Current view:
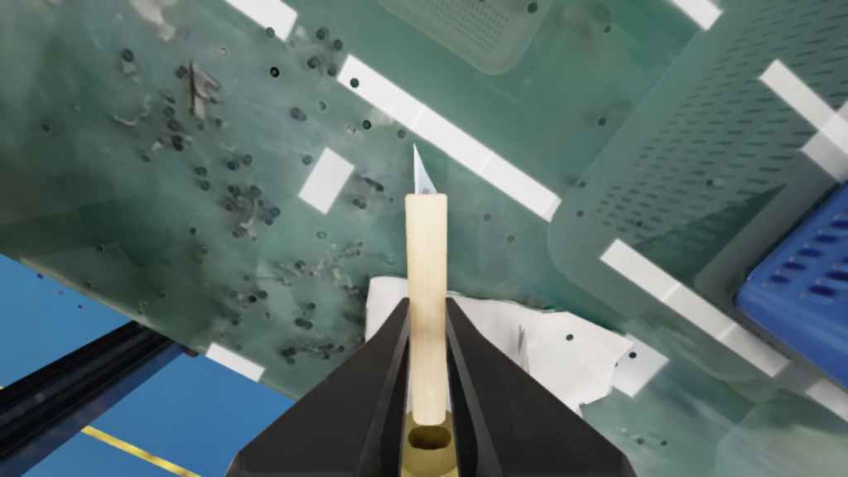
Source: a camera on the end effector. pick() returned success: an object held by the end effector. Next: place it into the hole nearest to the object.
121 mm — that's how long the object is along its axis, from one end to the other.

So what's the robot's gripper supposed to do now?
It's lined up and straight, so slide it straight in.
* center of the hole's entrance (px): [429, 437]
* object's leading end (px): [429, 420]
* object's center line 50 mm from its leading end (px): [427, 323]
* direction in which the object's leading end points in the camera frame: [0.02, 0.97, 0.25]
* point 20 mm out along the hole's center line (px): [428, 403]
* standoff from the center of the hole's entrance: 12 mm
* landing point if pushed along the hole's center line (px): [429, 440]
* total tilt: 1°
